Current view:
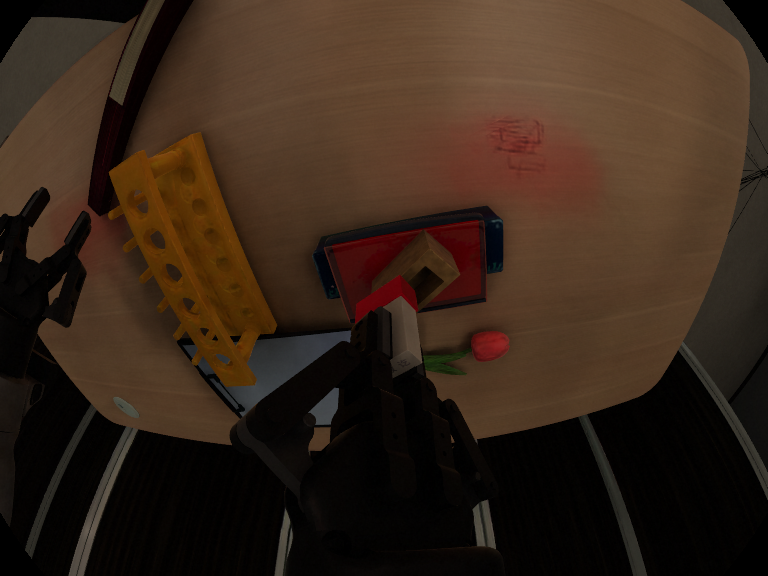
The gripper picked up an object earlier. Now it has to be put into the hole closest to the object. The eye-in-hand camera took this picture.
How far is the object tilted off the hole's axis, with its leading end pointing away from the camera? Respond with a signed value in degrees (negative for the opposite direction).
-1.3
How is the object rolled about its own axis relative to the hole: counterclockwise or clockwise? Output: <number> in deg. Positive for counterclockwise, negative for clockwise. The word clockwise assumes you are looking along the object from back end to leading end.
-10.8
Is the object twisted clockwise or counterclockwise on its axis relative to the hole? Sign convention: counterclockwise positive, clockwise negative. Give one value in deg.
-10.8
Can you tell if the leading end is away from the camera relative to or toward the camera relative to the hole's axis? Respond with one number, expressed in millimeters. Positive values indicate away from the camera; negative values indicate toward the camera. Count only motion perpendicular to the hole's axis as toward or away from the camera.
-4.7
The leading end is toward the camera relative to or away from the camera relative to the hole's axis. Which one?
Toward
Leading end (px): (385,297)
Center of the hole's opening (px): (415,291)
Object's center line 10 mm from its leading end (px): (385,306)
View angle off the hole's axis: 34.6 degrees
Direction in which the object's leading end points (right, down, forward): [-0.02, -0.57, 0.82]
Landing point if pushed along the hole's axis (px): (385,289)
